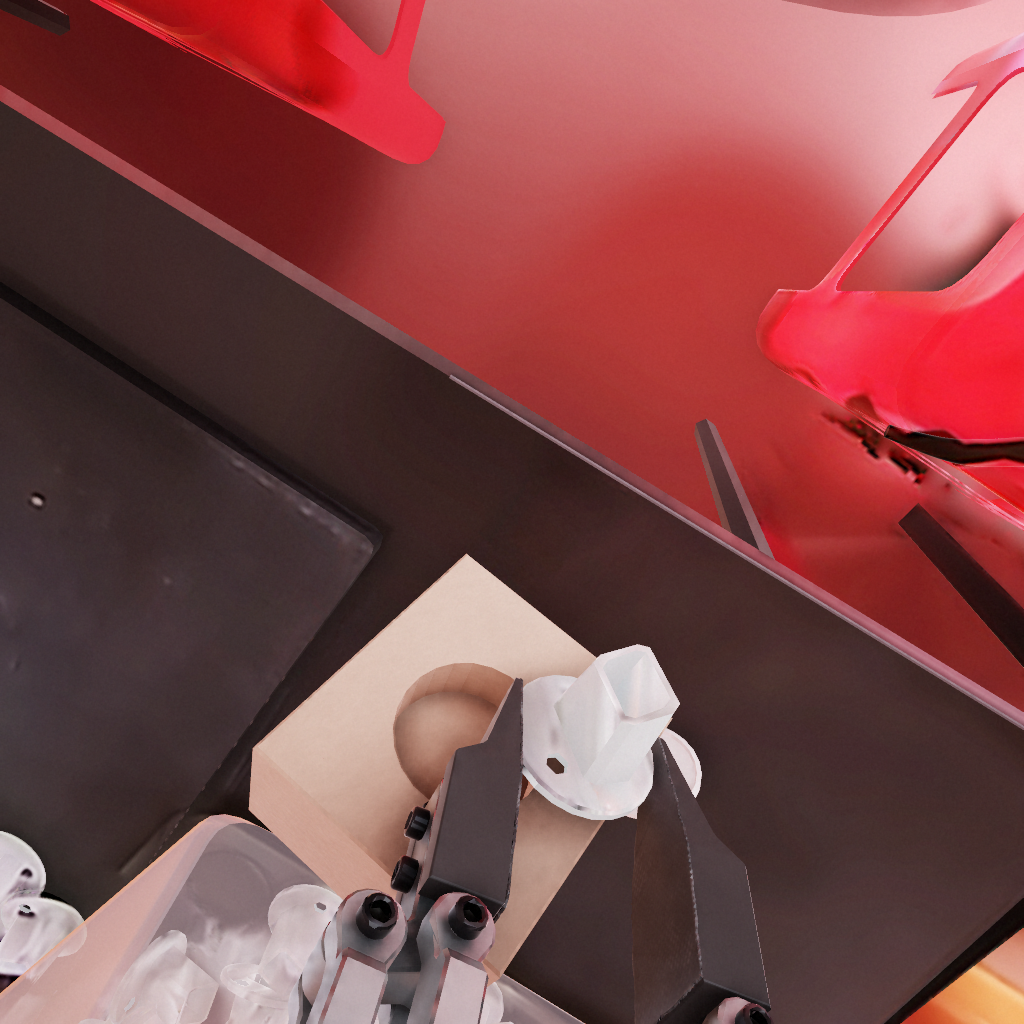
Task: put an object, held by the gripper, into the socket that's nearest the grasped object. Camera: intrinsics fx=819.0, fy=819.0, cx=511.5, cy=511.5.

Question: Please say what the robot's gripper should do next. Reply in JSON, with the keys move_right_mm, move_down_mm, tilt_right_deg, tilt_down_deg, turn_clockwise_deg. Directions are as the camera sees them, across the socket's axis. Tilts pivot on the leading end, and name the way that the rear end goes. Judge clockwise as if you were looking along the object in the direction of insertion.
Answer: {"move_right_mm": -21.4, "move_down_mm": -3.5, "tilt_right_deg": -8, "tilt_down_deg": 12, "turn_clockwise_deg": 0}

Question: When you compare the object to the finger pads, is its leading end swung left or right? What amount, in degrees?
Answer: 0°
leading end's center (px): (578, 746)
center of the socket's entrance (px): (472, 734)
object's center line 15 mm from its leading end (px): (611, 704)
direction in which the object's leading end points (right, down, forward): [-0.40, 0.72, 0.57]
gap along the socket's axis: 0.78 cm
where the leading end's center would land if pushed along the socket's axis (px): (567, 760)
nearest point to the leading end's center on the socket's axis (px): (480, 719)
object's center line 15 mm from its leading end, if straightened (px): (603, 716)
